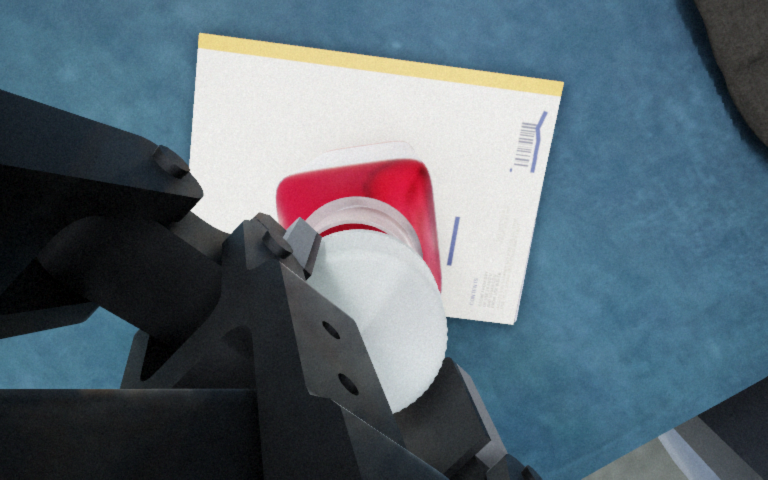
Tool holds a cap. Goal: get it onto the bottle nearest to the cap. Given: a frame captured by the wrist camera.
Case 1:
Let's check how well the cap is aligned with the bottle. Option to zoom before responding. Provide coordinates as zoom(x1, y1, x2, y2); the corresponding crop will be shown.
zoom(160, 100, 460, 400)
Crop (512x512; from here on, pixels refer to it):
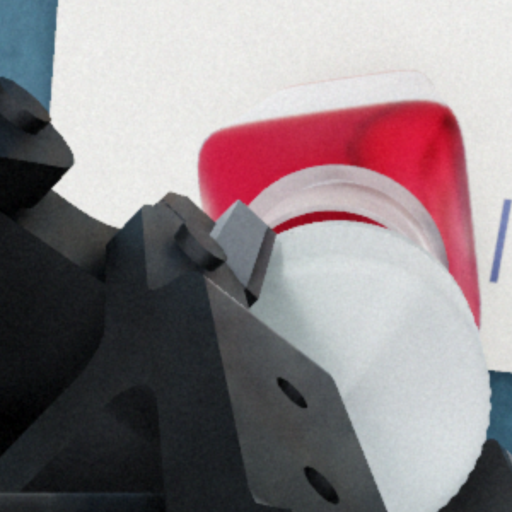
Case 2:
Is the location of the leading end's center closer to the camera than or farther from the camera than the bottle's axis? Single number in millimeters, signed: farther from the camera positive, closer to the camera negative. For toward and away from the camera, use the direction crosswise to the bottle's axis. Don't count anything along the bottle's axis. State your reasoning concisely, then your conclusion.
Leading end at (338, 358), bottle at (330, 310)
Gap along the axis ≈ 14.1 mm
Pushed straight on, it lands at (342, 327)
Its miss has a component of 15.3 px farther from the camera
Scale that way ≈ 6.0 px/mm
Offset = 15.3 / 6.0 = 2.6 mm
Final answer: 2.6
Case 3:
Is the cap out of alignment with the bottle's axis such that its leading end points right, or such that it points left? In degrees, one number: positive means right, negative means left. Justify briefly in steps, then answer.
Leading end at (338, 358)
10 mm back along its center line: (336, 384)
If it were straight, that would be at (336, 383)
The difference has a component of 0.6 px right
At about 7.4 px/mm, that's 0.6 / 7.4 = 0.1 mm
Its back end leans asin(0.1 / 10) = 1° that way, so its leading end points left
Final answer: -1
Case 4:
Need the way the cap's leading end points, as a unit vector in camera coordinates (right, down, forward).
[-0.01, -0.24, 0.97]
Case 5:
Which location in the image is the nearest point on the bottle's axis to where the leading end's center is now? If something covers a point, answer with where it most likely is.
(326, 339)
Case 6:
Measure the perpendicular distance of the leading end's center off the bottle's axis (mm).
3.4 mm
